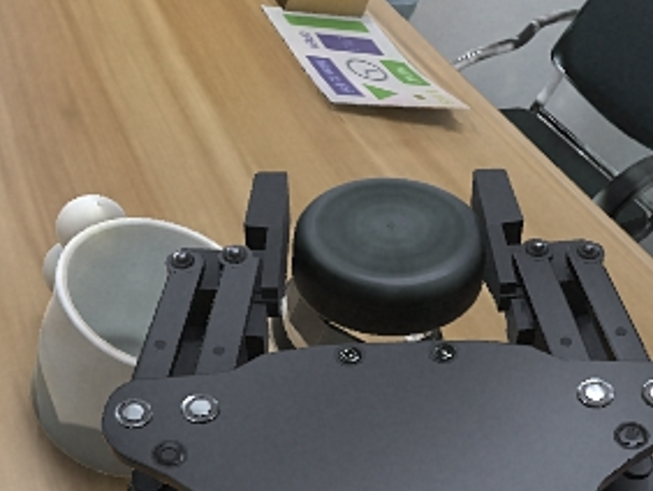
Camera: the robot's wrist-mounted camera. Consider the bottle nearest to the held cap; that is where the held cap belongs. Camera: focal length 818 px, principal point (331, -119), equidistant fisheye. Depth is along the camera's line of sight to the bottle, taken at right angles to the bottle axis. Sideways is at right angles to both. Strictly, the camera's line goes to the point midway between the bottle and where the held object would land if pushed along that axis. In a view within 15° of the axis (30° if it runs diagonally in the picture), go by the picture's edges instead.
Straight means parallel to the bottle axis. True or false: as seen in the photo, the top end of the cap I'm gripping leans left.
True
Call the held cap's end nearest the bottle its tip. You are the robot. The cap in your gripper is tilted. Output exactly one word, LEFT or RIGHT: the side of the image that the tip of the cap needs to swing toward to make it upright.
LEFT
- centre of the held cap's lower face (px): (387, 270)
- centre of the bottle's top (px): (373, 291)
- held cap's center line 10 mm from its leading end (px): (391, 236)
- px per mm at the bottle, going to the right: 4.4
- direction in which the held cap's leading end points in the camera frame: [-0.03, 0.97, 0.25]
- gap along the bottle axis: 8.7 mm
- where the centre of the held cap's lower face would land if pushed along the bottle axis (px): (372, 296)
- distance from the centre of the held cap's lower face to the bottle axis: 1.8 mm
